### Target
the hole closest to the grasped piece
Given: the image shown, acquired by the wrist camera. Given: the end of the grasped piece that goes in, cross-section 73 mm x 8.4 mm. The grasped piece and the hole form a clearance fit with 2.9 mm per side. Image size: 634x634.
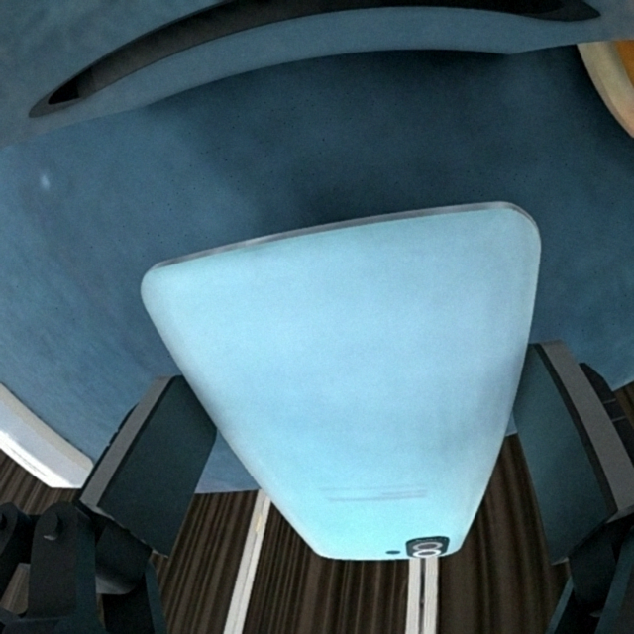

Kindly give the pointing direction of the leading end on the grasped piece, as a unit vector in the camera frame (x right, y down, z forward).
[-0.24, -0.82, -0.52]

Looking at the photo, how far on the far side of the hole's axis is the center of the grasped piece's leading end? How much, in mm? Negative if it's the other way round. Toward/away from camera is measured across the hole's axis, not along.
0.3

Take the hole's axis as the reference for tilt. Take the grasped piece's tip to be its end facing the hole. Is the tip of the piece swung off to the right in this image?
No.

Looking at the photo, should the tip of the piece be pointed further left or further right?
It should be pointed further right.

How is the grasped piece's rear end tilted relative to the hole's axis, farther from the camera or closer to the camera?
Closer

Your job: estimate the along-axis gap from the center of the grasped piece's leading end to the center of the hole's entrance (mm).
33.0

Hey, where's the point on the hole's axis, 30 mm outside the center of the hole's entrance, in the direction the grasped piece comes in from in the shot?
(301, 211)

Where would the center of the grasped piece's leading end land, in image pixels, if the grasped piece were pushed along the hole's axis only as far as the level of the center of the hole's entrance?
(266, 10)

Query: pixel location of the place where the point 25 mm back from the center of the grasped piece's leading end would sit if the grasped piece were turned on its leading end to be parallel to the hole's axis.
(328, 350)

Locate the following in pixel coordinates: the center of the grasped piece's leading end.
(307, 228)

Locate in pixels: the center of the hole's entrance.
(263, 10)
